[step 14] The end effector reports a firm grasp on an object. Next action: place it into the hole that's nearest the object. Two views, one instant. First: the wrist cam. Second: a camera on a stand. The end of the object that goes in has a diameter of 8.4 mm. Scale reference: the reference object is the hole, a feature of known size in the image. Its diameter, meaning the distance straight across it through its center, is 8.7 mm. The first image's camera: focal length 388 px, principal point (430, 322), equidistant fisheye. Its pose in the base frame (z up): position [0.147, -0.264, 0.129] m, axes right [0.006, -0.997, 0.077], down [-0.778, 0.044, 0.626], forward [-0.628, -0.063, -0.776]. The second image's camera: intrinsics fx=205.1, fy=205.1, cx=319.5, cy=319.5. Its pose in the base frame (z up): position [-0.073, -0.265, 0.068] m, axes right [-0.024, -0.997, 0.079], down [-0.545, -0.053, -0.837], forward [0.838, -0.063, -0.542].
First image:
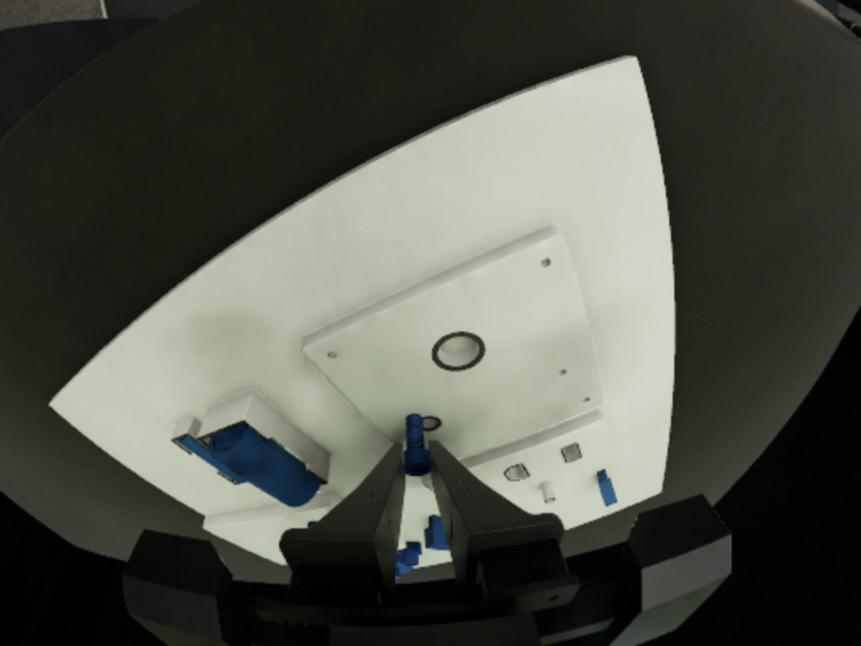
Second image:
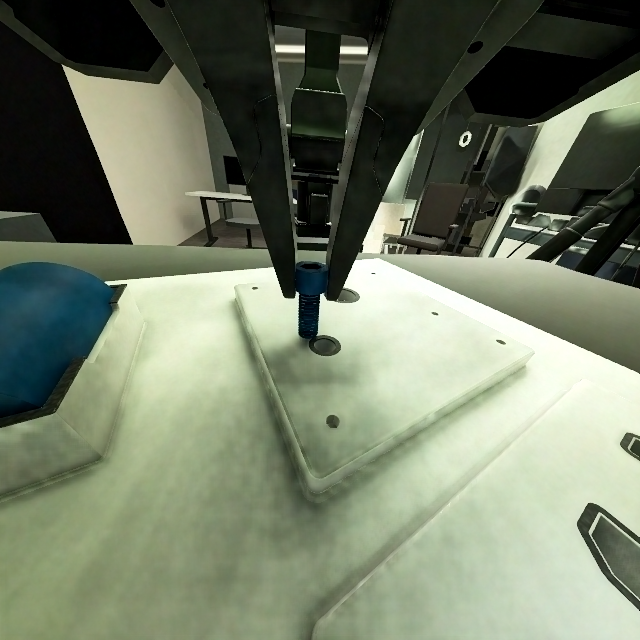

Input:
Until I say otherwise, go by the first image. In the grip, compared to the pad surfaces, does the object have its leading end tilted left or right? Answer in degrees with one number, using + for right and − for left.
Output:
0
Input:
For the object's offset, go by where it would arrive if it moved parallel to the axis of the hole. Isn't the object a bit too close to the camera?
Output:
Yes
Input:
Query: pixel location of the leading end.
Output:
(414, 418)
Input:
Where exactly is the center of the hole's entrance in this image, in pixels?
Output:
(428, 424)
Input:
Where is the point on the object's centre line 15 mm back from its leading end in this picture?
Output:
(415, 444)
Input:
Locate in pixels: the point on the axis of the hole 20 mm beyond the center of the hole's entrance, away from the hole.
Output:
(431, 458)
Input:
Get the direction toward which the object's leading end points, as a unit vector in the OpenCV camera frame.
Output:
[-0.08, -0.61, 0.79]
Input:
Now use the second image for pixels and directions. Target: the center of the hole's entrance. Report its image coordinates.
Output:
(324, 344)
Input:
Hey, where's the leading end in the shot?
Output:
(308, 333)
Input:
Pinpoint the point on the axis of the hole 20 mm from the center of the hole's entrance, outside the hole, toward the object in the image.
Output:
(330, 300)
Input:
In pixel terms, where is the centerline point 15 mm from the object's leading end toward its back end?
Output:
(309, 302)
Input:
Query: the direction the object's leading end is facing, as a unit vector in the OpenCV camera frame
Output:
[-0.08, 0.85, 0.53]
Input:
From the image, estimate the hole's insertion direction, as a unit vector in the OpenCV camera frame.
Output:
[-0.08, 0.84, 0.54]
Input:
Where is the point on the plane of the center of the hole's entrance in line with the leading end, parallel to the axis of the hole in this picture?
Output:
(307, 334)
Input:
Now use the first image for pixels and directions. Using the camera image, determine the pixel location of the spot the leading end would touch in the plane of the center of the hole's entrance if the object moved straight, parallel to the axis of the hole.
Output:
(414, 417)
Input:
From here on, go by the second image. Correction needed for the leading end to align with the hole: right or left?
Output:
Right
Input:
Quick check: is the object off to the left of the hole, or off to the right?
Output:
It's off to the left.
